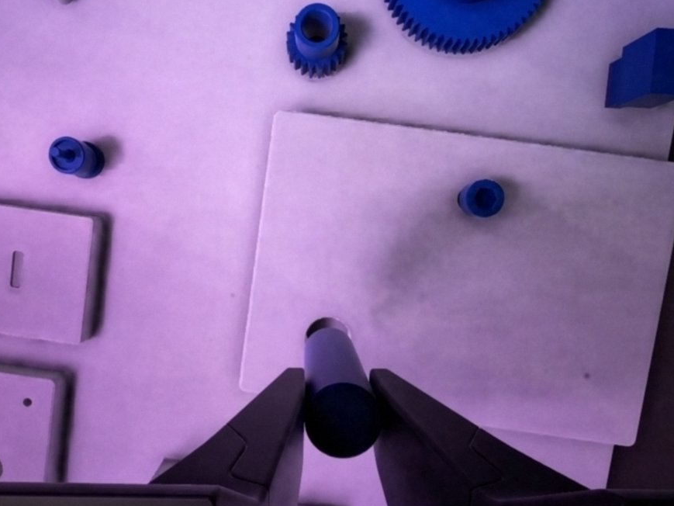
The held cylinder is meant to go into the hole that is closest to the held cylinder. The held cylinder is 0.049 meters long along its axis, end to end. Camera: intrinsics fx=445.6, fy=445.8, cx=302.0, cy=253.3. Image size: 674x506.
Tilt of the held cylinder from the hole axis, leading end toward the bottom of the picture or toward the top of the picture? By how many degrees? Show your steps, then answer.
Leading end at [329, 352]
30 mm back along its center line: [335, 386]
If it were straight, that would be at [333, 387]
The difference has a component of 0.6 px toward the top of the picture
At about 4.01 px/mm, that's 0.6 / 4.01 = 0.1 mm
Its tail end leans asin(0.1 / 30) = 0° that way
Answer: 0°
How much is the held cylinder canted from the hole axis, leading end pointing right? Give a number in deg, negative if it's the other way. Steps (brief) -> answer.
Leading end at [329, 352]
30 mm back along its center line: [335, 386]
If it were straight, that would be at [333, 387]
The difference has a component of 2.5 px right
At about 4.1 px/mm, that's 2.5 / 4.1 = 0.6 mm
Its tail end leans asin(0.6 / 30) = 1° that way, so its leading end points left
Answer: -1
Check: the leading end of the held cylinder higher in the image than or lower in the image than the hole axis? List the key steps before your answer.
Leading end at [329, 352], hole at [327, 339]
Gap along the axis ≈ 27.1 mm
Pushed straight in, it lands at [326, 331]
Its miss has a component of 7.9 px toward the top of the picture
Scale that way ≈ 2.65 px/mm
Offset = 7.9 / 2.65 = 3.0 mm
Answer: higher
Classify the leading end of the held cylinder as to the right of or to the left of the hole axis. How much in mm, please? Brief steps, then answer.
Leading end at [329, 352], hole at [327, 339]
Gap along the axis ≈ 27.1 mm
Pushed straight in, it lands at [326, 331]
Its miss has a component of 1.4 px left
Scale that way ≈ 2.69 px/mm
Offset = 1.4 / 2.69 = 0.5 mm
Answer: 0.5 mm left
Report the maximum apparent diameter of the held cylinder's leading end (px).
51
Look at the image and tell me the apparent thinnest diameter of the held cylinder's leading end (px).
50
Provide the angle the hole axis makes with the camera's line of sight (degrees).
15
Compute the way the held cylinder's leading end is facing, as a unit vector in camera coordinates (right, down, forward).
[0.00, -0.06, 1.00]
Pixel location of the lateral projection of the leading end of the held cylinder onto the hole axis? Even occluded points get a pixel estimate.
[330, 361]
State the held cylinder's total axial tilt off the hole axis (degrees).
1
